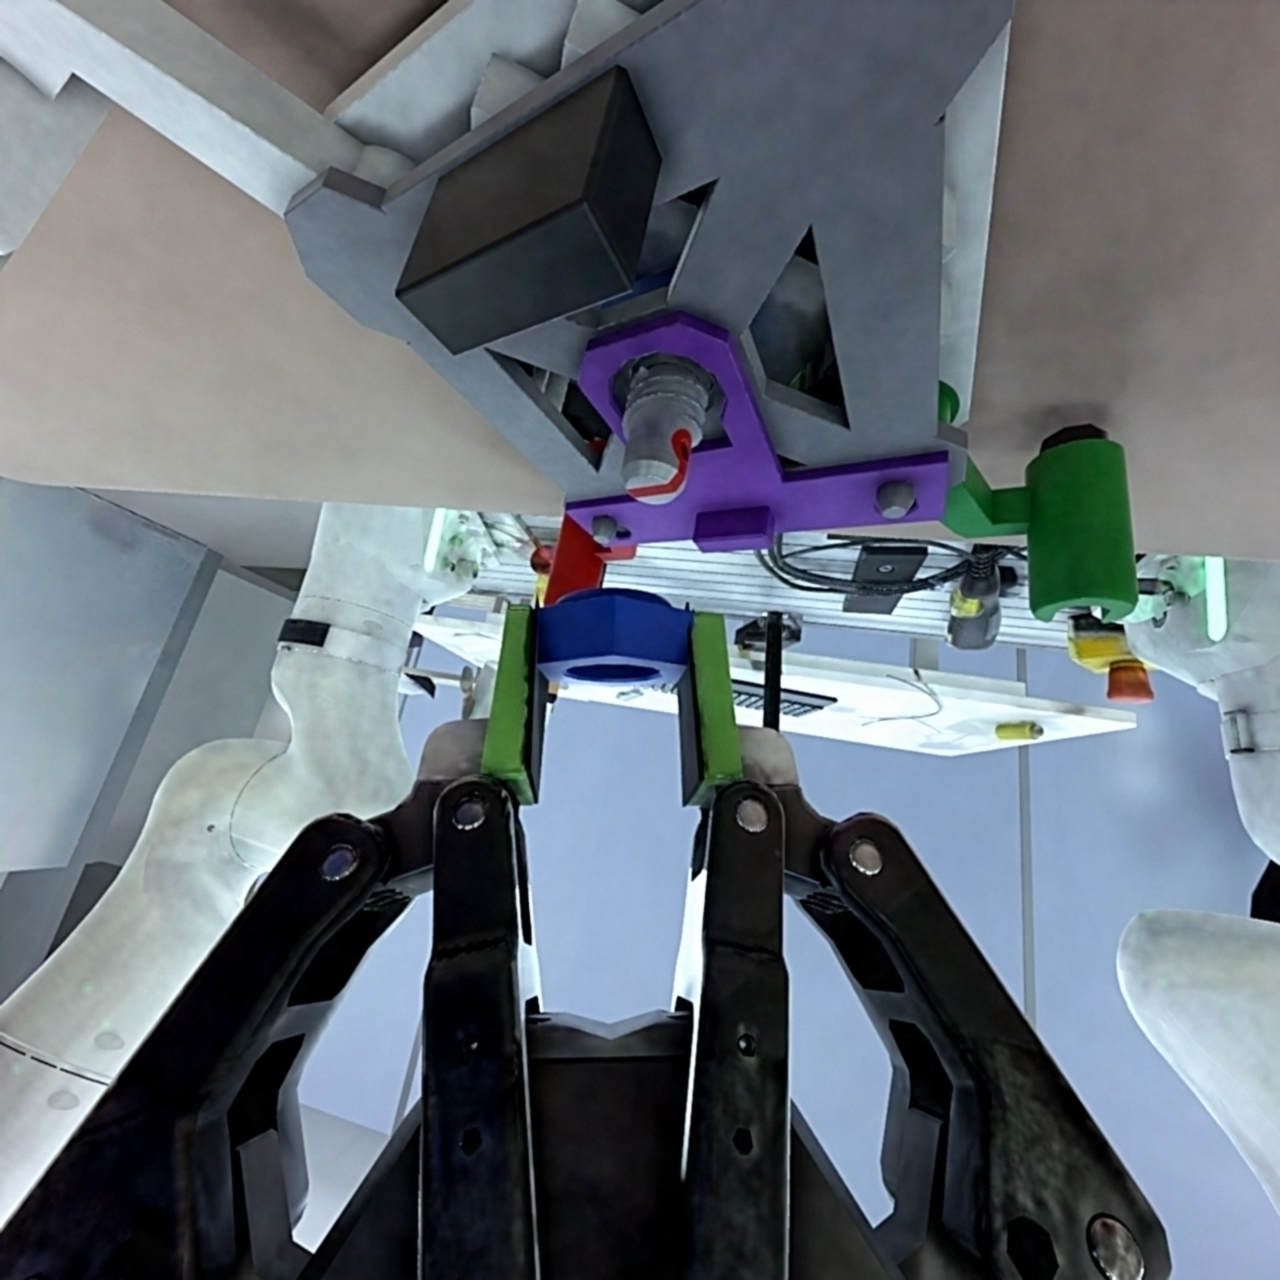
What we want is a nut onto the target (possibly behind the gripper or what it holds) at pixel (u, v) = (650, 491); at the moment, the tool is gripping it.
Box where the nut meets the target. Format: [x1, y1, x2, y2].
[460, 400, 820, 760]
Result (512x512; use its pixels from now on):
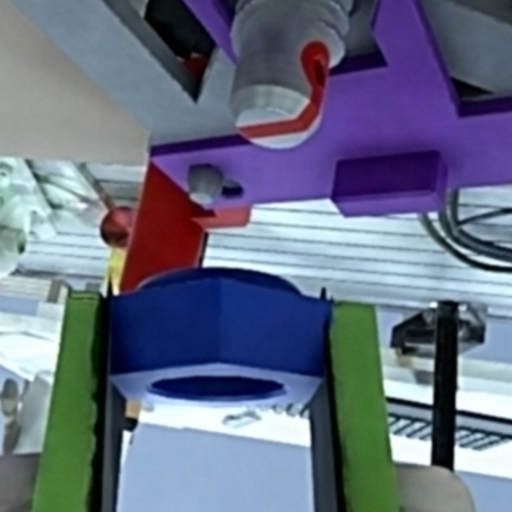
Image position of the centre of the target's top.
[270, 129]
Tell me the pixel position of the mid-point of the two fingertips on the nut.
[218, 328]
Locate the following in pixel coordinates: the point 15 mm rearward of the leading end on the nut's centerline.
[217, 383]
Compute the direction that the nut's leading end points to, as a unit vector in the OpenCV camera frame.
[0.00, -0.97, 0.25]
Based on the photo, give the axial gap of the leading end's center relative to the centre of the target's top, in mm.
29 mm
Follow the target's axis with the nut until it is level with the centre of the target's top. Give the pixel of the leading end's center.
[250, 135]
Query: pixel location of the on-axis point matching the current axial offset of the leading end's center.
[239, 291]
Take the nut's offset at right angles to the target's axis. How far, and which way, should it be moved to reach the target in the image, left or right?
3 mm right
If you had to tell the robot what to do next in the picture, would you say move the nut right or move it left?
I'd say move it right.
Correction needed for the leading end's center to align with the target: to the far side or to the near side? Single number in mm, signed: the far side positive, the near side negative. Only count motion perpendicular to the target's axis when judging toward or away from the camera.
-3
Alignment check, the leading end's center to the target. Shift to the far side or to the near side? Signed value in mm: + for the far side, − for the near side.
-3
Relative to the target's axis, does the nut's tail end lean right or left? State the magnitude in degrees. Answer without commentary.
Right, 10.0°
